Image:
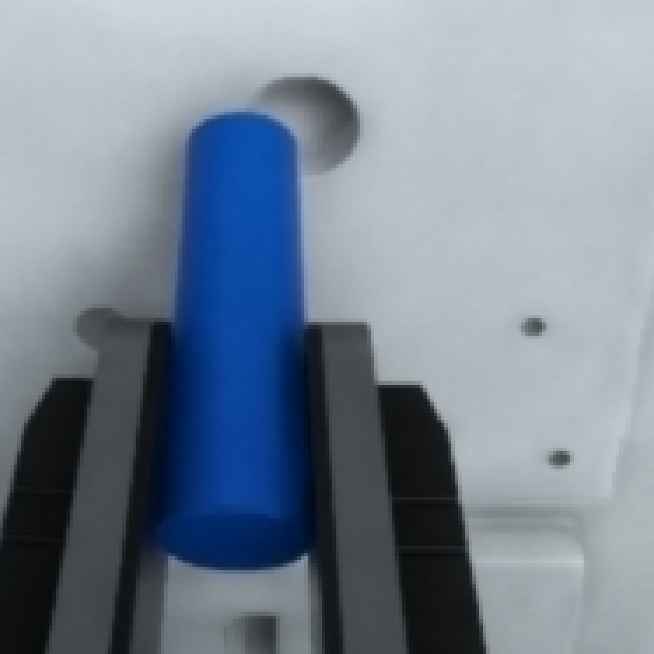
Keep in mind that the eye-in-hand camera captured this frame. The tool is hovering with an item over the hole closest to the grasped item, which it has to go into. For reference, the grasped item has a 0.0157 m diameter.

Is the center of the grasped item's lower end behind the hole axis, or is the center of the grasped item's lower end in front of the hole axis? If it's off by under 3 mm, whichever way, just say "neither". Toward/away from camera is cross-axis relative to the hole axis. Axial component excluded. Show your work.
Leading end at (241, 148), hole at (300, 129)
Gap along the axis ≈ 5.5 mm
Pushed straight in, it lands at (242, 126)
Its miss has a component of 3.6 px toward the viewer
Scale that way ≈ 5.89 px/mm
Offset = 3.6 / 5.89 = 0.6 mm
Answer: neither

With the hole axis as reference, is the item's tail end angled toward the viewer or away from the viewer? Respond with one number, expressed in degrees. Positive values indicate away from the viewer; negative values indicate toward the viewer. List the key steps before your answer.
If it were straight, the item would be seen about 33° from end-on
It's seen about 50° from end-on
Its tail end leans 50 - 33 = 17° away from the viewer, so its leading end points toward the viewer
Answer: 17

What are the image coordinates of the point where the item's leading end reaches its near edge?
(239, 109)

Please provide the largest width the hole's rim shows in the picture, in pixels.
118 px

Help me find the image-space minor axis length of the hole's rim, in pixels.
100 px

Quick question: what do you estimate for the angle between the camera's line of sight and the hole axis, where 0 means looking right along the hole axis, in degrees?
32°
